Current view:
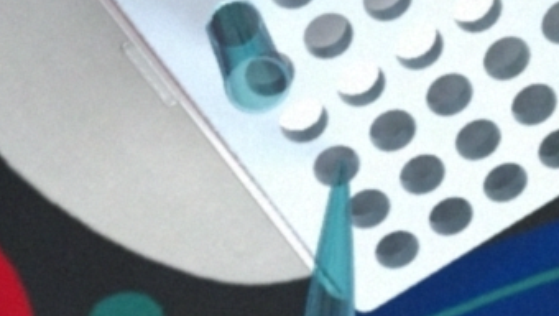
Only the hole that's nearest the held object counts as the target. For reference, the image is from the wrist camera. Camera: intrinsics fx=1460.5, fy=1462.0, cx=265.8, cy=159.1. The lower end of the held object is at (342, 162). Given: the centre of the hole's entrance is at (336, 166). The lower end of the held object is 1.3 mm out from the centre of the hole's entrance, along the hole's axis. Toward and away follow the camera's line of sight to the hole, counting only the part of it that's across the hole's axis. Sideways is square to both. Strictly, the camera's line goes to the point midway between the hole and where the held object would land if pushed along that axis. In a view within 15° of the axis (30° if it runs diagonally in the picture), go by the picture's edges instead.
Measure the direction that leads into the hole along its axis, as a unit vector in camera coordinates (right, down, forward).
[-0.20, -0.52, 0.83]
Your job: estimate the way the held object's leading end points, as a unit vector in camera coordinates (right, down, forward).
[0.09, -0.51, 0.86]
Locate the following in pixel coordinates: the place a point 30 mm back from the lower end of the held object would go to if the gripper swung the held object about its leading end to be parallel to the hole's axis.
(395, 272)
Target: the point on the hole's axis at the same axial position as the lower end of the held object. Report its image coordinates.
(338, 170)
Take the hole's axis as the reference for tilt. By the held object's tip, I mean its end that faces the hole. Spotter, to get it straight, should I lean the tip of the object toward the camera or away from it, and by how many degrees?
Toward the camera, 8°
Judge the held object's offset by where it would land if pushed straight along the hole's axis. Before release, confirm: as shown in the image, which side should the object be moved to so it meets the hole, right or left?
Left
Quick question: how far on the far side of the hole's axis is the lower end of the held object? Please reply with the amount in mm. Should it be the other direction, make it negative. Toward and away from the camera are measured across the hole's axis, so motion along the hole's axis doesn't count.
-1
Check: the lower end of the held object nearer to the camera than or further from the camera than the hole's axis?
nearer
